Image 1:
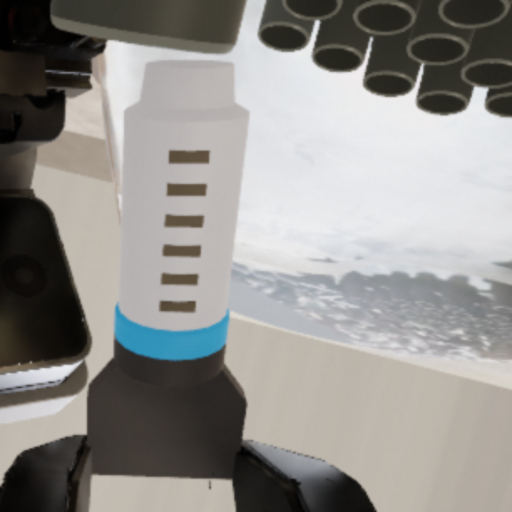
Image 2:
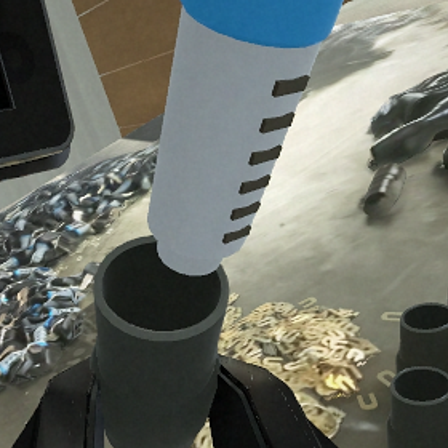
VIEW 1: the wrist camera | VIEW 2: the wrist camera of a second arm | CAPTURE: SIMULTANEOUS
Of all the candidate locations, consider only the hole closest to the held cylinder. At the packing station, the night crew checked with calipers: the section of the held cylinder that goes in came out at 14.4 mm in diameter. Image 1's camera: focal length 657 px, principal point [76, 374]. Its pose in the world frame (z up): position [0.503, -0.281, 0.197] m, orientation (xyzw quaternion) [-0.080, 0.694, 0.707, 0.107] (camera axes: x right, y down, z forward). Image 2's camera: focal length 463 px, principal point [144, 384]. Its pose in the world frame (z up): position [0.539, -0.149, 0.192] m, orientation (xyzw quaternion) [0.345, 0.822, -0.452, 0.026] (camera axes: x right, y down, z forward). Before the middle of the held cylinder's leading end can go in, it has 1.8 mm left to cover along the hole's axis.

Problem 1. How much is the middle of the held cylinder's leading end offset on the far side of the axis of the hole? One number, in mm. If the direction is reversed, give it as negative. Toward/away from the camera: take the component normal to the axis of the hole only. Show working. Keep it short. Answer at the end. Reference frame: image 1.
Image 1: leading end at [189, 63], hole at [141, 38]
Image 2: leading end at [189, 253], hole at [161, 281]
Let g be the gap along the axis, d the offset away from image 1's camera, and s the offset to the right in image 1
s ≈ 5.9 mm
In image 1 it looks 1.8 mm out along the axis: 1.0 g - 0.06 d = 1.8
In image 2 it looks 3.9 mm across the axis (right is positive): 0.68 d + 0.73 s = 3.9
Solving: g = 1.8 mm, d = -0.6 mm
=> -0.6
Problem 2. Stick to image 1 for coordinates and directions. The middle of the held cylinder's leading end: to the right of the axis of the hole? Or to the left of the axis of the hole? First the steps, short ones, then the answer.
Leading end at [189, 63], hole at [141, 38]
Gap along the axis ≈ 1.8 mm
Pushed straight in, it lands at [193, 46]
Its miss has a component of 52.6 px to the right
Scale that way ≈ 8.93 px/mm
Offset = 52.6 / 8.93 = 5.9 mm
=> Right
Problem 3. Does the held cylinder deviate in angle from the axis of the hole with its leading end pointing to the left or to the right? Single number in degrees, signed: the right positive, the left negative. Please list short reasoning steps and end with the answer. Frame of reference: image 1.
Leading end at [189, 63]
50 mm back along its center line: [163, 427]
If it were straight, that would be at [119, 423]
The difference has a component of 44.1 px to the right
At about 6.62 px/mm, that's 44.1 / 6.62 = 6.7 mm
Its back end leans asin(6.7 / 50) = 8° that way, so its leading end points to the left
=> -8
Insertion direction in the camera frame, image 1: [0.13, -0.85, -0.51]
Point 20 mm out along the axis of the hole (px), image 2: [172, 160]
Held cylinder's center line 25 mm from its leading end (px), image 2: [238, 71]
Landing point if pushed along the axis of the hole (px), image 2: [188, 261]
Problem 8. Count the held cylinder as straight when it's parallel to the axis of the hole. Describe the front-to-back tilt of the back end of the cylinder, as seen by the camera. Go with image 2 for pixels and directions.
Leaning away from the camera
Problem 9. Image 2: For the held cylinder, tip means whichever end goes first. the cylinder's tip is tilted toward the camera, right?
yes
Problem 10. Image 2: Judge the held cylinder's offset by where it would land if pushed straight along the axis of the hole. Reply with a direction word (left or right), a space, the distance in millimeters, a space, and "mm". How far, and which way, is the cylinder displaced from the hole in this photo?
right 3.7 mm
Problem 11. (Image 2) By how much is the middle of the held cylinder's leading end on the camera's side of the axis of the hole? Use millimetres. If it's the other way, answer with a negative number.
-4.6
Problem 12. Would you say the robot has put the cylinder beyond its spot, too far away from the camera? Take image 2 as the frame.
Yes
